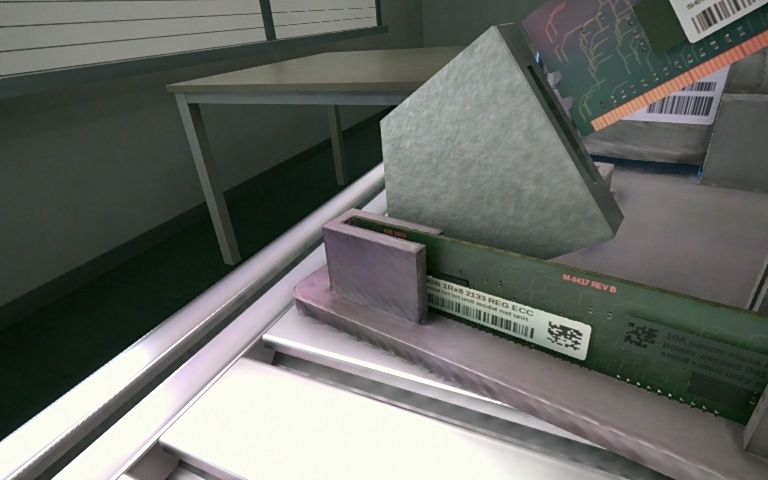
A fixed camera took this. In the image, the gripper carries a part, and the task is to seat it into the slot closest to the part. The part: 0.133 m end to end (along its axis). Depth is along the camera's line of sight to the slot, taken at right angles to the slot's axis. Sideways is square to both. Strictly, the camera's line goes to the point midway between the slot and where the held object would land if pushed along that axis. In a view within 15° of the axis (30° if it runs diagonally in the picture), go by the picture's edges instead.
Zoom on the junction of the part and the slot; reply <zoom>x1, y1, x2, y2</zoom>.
<zoom>390, 0, 710, 320</zoom>
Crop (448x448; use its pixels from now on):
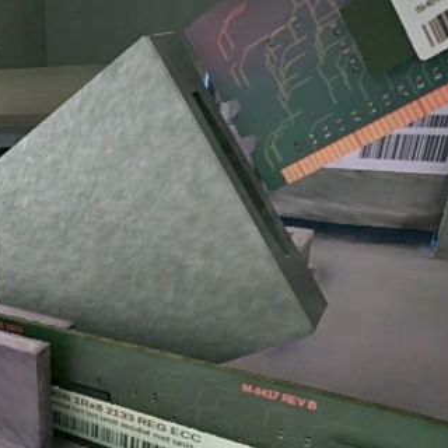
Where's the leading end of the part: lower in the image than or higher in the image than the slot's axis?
higher
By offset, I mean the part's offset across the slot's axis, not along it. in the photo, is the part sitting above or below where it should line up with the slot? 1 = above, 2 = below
1
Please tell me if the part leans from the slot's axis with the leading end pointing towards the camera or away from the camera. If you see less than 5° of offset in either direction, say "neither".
towards
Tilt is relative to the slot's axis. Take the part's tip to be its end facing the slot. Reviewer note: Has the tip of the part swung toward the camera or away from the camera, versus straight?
The tip has swung 9° toward the camera.
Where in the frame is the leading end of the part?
x=227, y=112
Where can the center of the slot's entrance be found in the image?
x=242, y=174
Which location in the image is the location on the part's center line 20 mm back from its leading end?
x=358, y=32
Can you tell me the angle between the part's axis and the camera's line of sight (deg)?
81°
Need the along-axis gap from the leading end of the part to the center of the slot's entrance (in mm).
3 mm
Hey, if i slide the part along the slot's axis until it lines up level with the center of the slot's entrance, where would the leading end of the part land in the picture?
x=212, y=122
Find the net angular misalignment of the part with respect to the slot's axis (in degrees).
9°
